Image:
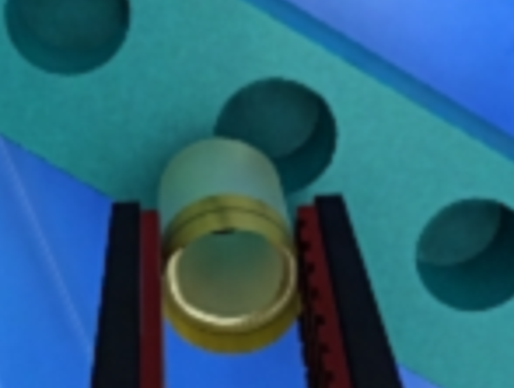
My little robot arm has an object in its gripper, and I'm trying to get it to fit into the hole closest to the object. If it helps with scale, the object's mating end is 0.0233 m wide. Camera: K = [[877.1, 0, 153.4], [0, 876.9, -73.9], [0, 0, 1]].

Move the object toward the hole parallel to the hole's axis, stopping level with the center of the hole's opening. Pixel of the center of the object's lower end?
(218, 186)

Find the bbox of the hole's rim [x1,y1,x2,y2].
[213, 78, 337, 195]

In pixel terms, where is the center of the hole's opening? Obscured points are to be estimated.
(275, 137)

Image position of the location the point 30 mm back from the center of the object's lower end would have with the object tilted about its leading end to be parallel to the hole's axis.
(233, 274)

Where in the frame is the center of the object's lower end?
(219, 191)

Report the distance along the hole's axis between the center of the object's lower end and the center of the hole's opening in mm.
2.6 mm

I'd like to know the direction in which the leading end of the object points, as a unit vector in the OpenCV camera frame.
[0.01, -0.24, 0.97]

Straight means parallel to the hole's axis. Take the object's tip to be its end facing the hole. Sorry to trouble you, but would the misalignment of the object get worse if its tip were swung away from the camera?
No

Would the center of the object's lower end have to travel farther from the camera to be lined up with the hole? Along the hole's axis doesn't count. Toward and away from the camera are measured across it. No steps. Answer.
no

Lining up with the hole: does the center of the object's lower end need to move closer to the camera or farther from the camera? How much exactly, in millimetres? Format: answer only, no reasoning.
closer, 6.8 mm

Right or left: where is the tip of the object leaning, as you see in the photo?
right
